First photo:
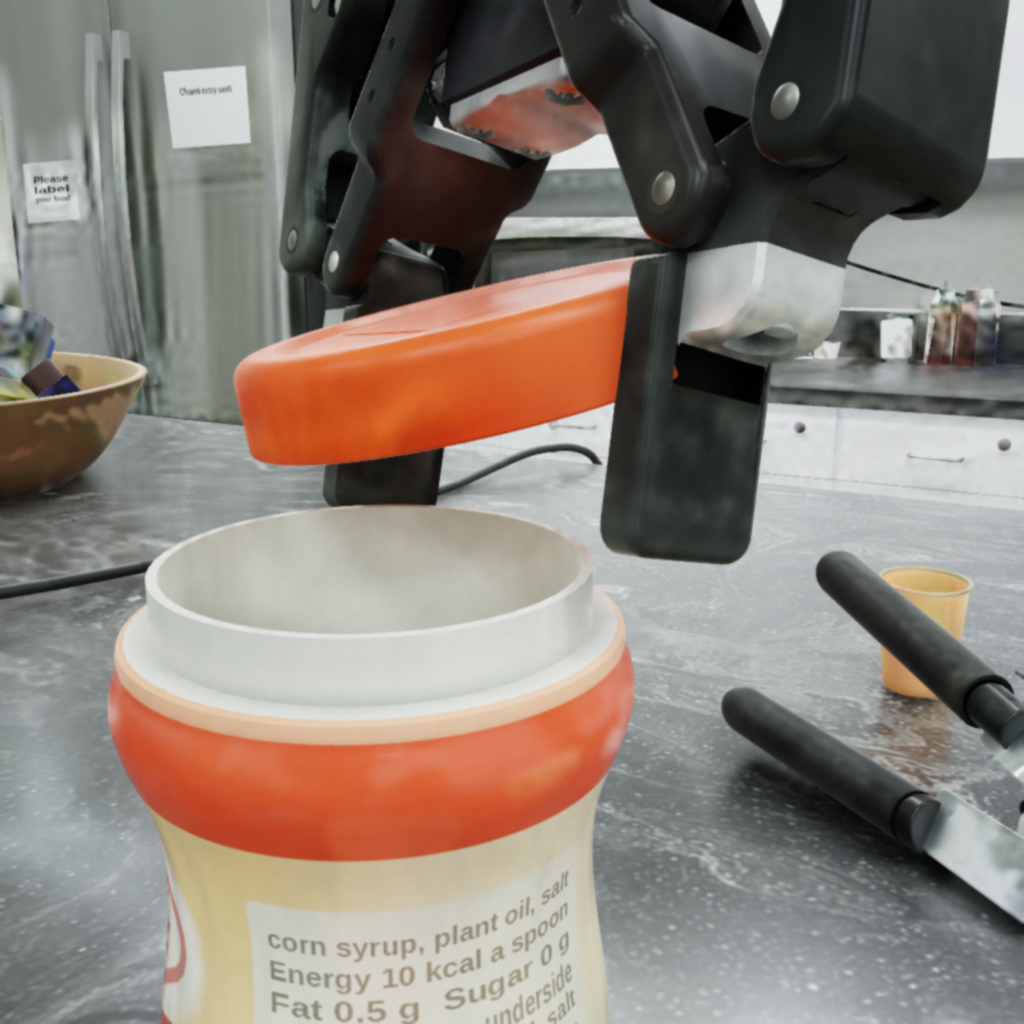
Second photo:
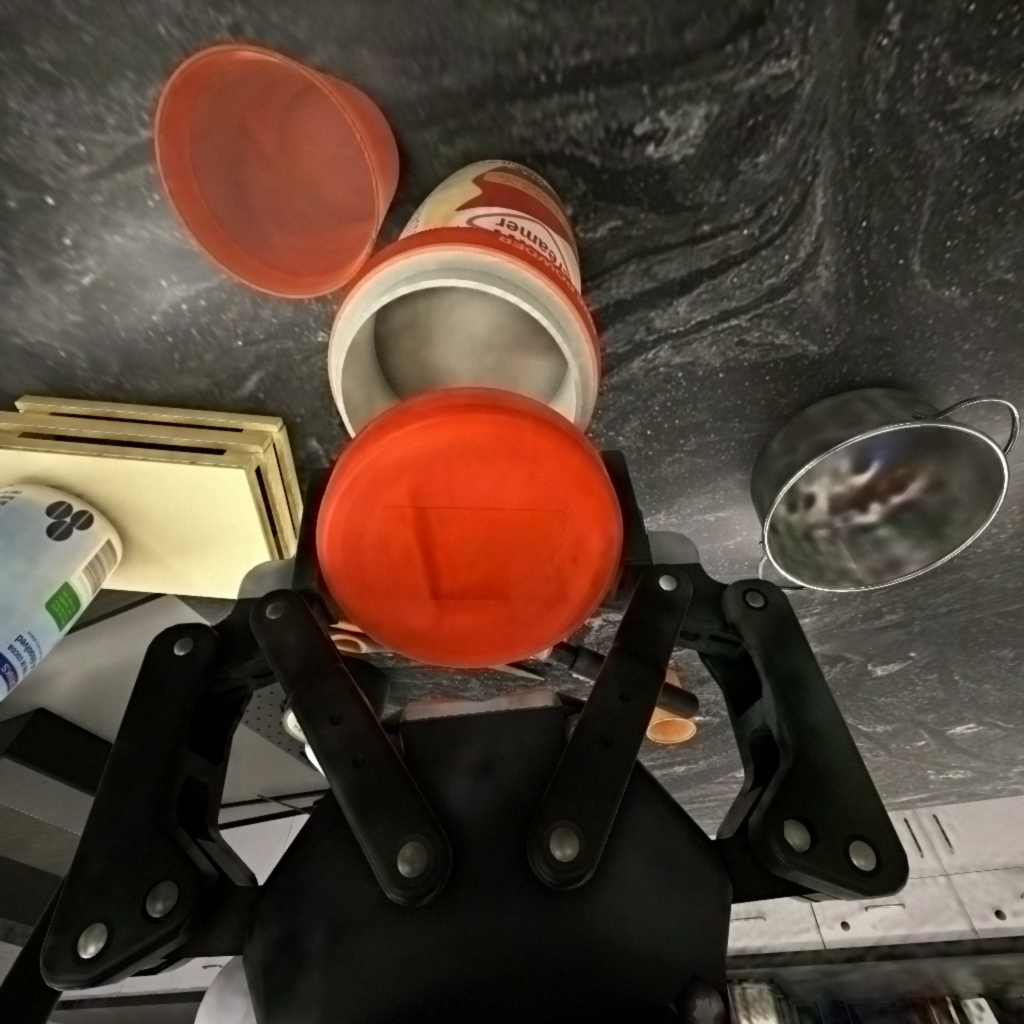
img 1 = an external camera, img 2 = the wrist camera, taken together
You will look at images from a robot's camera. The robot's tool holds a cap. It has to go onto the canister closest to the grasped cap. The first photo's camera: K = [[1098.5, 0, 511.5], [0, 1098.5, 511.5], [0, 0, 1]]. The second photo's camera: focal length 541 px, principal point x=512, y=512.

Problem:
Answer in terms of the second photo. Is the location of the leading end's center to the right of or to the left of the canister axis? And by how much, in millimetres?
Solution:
Right, 9.2 mm

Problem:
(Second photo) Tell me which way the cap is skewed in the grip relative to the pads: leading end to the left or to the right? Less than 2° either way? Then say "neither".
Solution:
neither

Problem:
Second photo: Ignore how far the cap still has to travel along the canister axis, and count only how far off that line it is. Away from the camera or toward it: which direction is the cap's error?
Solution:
Away from the camera.

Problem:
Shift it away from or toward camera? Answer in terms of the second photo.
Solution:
Toward

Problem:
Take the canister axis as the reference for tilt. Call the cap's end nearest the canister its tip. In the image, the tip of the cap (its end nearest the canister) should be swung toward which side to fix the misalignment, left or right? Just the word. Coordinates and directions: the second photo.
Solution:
right

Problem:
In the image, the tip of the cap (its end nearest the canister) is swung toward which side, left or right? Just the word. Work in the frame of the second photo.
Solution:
left

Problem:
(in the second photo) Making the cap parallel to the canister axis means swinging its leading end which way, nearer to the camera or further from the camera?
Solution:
Nearer

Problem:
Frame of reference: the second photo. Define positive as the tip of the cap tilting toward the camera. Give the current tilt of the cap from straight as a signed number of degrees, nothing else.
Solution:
-12
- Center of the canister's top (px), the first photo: x=374, y=557
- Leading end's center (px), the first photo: x=485, y=393
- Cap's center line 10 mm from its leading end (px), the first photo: x=471, y=330
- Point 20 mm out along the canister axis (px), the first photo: x=370, y=422
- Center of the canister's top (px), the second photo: x=458, y=406
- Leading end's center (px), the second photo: x=473, y=528
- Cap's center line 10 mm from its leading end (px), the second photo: x=473, y=549
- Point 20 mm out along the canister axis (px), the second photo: x=449, y=449
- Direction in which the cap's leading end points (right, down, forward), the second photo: [-0.08, -0.49, 0.87]
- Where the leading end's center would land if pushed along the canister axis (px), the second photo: x=480, y=478
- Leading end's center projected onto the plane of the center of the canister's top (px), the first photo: x=486, y=526
